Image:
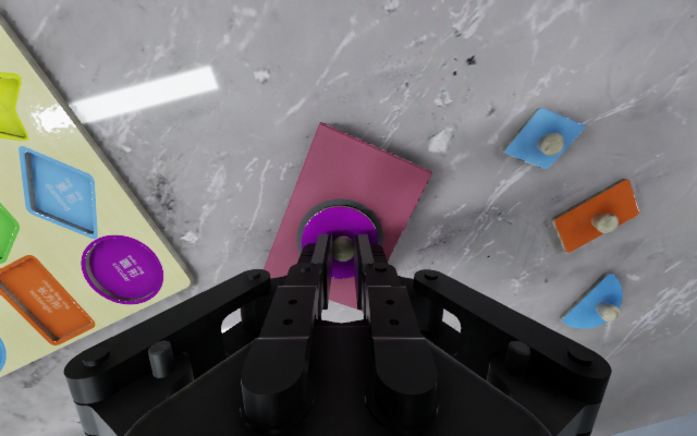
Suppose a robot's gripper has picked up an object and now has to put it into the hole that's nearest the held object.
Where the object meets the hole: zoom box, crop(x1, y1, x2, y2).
crop(260, 150, 420, 310)
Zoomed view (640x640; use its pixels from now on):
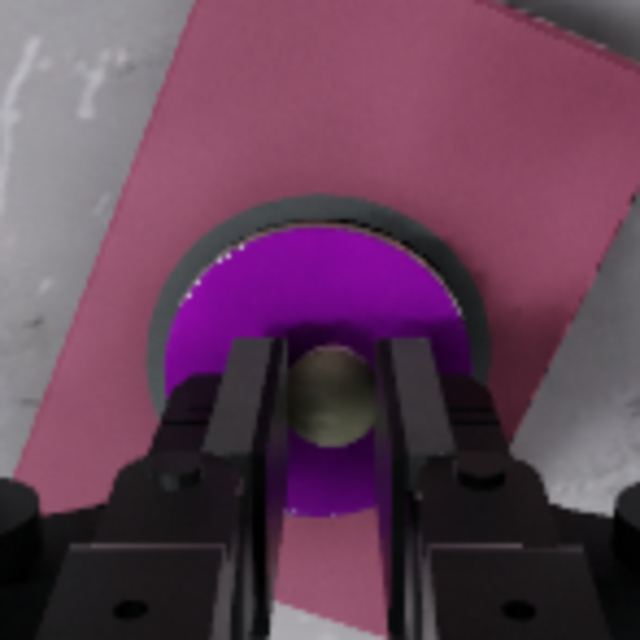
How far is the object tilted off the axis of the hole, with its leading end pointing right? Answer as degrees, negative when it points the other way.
+3
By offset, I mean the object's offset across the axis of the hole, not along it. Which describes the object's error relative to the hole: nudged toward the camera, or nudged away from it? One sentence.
It's nudged toward the camera.
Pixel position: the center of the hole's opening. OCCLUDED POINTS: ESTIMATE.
(319,362)
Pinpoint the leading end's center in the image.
(319,368)
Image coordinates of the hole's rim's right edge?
(468,349)
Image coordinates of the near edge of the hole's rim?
(307,216)
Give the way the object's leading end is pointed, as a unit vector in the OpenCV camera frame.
[-0.01, -0.29, 0.96]
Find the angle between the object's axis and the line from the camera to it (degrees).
21°
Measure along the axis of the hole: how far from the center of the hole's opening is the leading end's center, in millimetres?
5.1 mm
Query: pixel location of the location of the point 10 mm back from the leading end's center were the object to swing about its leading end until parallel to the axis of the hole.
(321,397)
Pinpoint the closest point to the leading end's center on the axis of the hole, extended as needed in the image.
(321,376)
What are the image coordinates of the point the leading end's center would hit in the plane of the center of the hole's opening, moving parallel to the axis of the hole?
(317,354)
